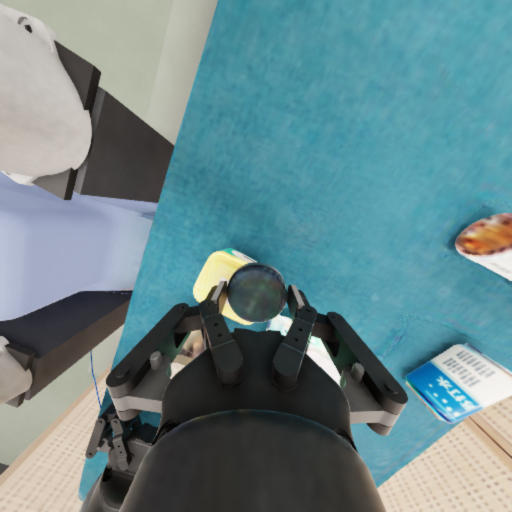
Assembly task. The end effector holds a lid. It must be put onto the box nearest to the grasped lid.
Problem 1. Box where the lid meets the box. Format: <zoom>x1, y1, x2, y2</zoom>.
<zoom>150, 160, 380, 390</zoom>
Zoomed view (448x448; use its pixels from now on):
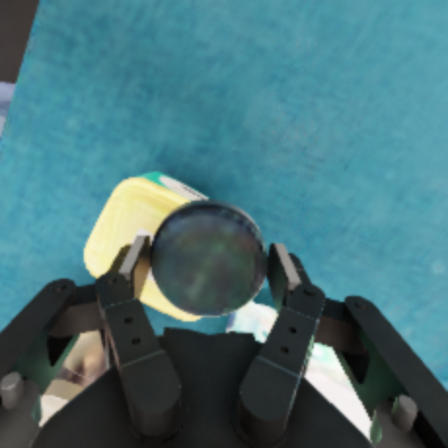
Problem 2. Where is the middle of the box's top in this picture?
[162, 260]
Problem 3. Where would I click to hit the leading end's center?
[207, 254]
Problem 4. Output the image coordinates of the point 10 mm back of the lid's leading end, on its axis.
[207, 262]
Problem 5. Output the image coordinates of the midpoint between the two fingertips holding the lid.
[209, 254]
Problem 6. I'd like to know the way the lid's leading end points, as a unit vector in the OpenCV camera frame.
[0.02, -0.24, 0.97]
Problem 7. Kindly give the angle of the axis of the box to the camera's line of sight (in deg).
30°
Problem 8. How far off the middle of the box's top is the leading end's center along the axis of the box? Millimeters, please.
2.0 mm
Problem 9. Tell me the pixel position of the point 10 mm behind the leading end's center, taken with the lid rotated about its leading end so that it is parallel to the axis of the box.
[207, 262]
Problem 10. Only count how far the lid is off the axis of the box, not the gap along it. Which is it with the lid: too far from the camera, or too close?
Too close to the camera, 10.7 mm.
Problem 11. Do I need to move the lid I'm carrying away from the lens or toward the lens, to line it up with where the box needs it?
I need to move it away from the lens.
